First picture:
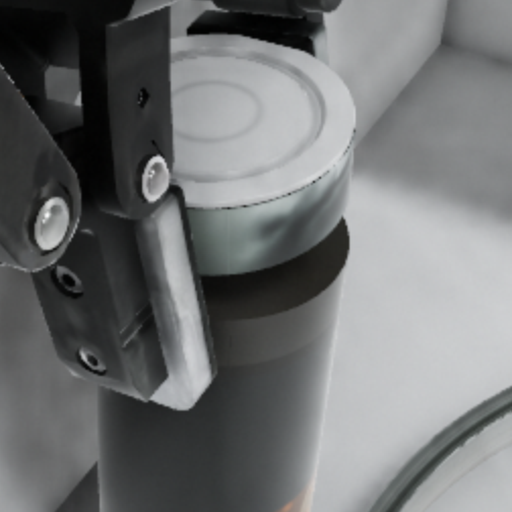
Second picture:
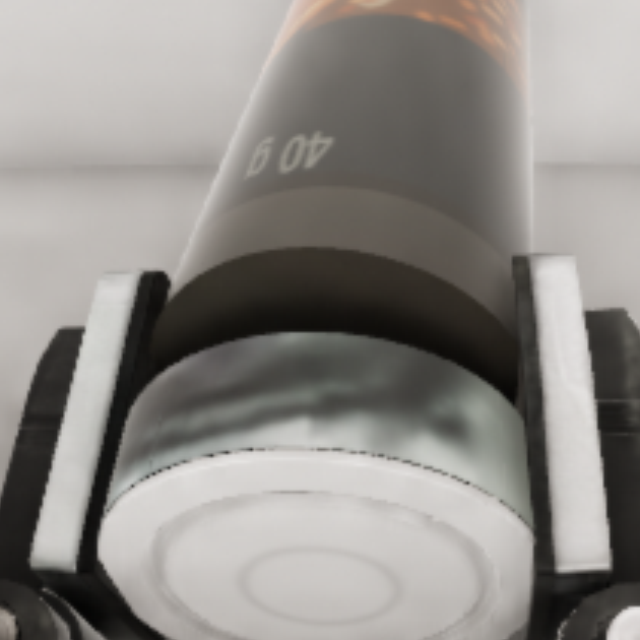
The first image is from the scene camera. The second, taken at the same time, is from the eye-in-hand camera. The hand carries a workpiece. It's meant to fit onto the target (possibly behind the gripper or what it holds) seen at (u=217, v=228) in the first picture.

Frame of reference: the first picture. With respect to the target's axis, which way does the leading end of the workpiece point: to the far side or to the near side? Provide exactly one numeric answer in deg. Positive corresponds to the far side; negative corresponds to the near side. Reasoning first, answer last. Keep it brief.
If it were straight, the workpiece would be seen about 54° from end-on
It's seen about 50° from end-on
Its tail end leans 54 - 50 = 4° to the near side, so its leading end points to the far side
=> 4
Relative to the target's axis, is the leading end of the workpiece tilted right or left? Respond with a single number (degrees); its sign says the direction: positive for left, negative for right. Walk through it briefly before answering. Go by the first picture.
Leading end at [213, 178]
10 mm back along its center line: [211, 125]
If it were straight, that would be at [215, 122]
The difference has a component of 4.2 px left
At about 6.95 px/mm, that's 4.2 / 6.95 = 0.6 mm
Its tail end leans asin(0.6 / 10) = 3° that way, so its leading end points right
=> -3
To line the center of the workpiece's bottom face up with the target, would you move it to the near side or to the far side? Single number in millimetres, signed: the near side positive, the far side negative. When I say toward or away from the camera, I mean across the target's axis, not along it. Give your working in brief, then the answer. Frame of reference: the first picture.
The first picture: leading end at [213, 178], target at [217, 228]
The second picture: leading end at [328, 475], target at [338, 397]
Let g be the gap along the axis, d the offset away from the first picture's camera, and s the offset to the right in the first picture
s ≈ -1.0 mm
In the first picture it looks 7.4 mm out along the axis: 0.78 g + 0.63 d = 7.4
In the second picture it looks 0.5 mm across the axis (right is positive): -0.75 d - 0.66 s = 0.5
Solving: g = 9.3 mm, d = 0.2 mm
=> 0.2
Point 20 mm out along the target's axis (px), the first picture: [222, 120]
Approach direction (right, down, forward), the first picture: [0.02, 0.83, 0.56]
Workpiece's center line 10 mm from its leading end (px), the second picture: [321, 563]
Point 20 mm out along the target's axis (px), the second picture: [306, 561]
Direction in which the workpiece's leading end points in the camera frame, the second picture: [0.02, -0.65, 0.76]
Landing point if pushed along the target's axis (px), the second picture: [341, 403]
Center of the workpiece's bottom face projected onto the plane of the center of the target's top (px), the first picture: [211, 227]
